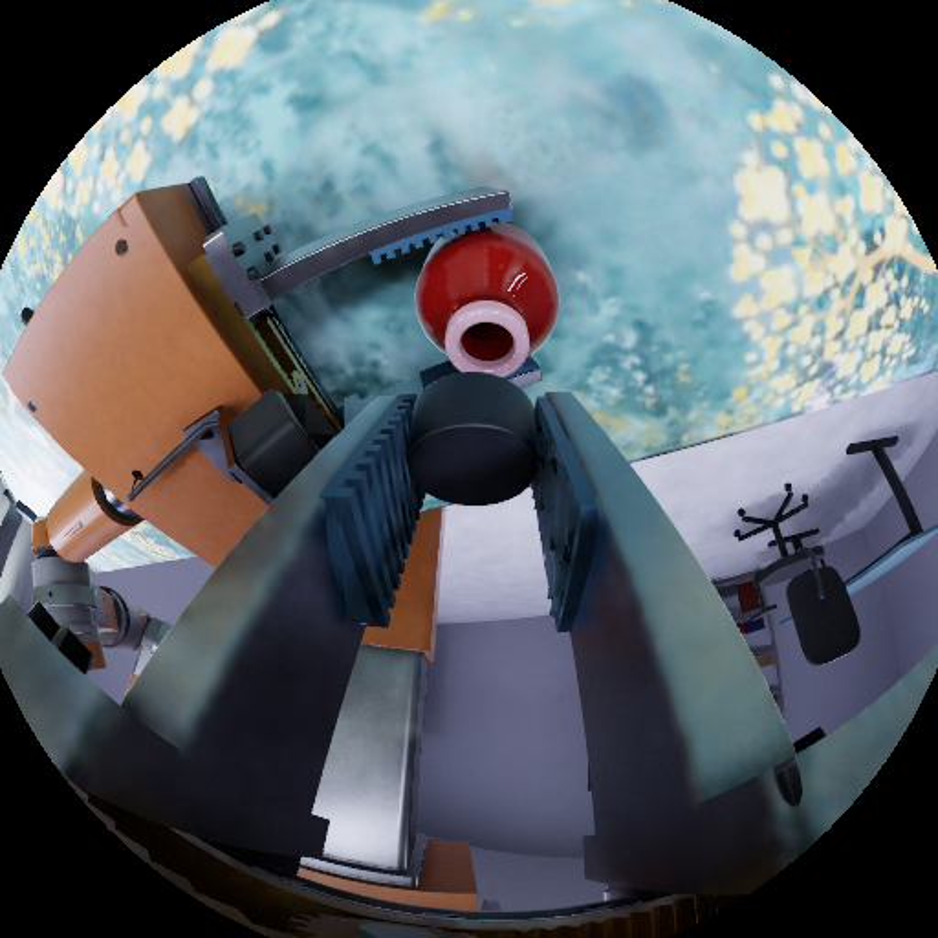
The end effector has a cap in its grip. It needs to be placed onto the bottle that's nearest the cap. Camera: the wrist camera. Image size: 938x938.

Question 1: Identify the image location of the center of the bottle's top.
(486, 348)
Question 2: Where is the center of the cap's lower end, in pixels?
(473, 420)
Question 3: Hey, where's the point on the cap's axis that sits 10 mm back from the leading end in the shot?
(472, 456)
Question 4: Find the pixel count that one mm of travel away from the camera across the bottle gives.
3.2
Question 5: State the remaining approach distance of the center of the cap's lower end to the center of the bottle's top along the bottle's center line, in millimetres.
24 mm
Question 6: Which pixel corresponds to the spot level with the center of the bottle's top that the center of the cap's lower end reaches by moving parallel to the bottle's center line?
(476, 357)
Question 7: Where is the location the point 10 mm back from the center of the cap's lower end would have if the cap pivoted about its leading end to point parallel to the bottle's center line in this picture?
(472, 457)
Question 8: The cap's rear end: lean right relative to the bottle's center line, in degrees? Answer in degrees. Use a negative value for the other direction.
0
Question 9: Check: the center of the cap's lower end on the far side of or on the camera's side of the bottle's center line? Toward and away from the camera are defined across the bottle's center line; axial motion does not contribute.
Far side
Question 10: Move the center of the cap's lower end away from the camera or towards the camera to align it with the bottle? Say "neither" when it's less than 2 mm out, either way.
Towards
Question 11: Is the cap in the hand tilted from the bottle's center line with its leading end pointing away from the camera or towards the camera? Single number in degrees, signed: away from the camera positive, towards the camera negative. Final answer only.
+1
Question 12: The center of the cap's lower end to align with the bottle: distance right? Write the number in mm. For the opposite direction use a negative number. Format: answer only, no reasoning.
+2
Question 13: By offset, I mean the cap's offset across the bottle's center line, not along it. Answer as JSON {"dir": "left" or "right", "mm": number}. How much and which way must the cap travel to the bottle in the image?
{"dir": "right", "mm": 2}
